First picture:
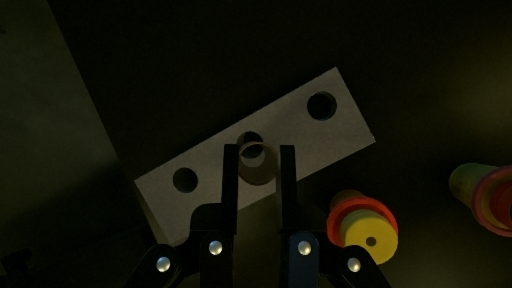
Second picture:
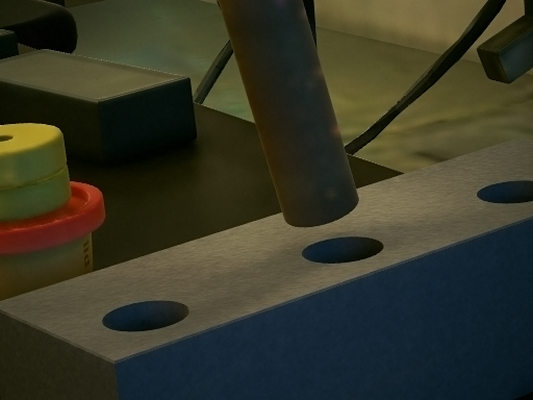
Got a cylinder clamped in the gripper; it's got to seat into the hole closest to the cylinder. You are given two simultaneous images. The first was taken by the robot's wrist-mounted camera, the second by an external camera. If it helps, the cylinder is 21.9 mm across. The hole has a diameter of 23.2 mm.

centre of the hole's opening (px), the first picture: (249, 145)
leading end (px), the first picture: (252, 155)
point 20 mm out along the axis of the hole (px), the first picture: (245, 148)
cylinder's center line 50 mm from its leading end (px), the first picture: (255, 159)
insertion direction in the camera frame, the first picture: [0.14, -0.12, 0.98]
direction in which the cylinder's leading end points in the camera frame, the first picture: [-0.04, -0.01, 1.00]
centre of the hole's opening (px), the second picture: (342, 249)
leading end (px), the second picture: (321, 208)
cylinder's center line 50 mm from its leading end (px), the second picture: (274, 48)
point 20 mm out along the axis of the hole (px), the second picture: (335, 181)
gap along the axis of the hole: 10.8 mm
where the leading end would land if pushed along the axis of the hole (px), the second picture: (325, 245)
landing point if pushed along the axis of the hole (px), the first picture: (254, 152)

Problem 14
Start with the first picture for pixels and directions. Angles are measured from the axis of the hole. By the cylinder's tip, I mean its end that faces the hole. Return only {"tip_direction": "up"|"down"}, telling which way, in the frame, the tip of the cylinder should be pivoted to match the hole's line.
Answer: {"tip_direction": "up"}

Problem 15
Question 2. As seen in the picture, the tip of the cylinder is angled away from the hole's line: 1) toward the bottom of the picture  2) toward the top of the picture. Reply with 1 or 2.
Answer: 1

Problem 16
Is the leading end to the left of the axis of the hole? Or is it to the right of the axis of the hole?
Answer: right

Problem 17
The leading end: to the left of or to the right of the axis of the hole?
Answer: right

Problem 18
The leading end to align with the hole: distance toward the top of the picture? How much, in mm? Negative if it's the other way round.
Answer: 6.5

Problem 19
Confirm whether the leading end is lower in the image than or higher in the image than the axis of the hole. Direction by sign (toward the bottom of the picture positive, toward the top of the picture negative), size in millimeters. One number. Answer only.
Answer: 6.5
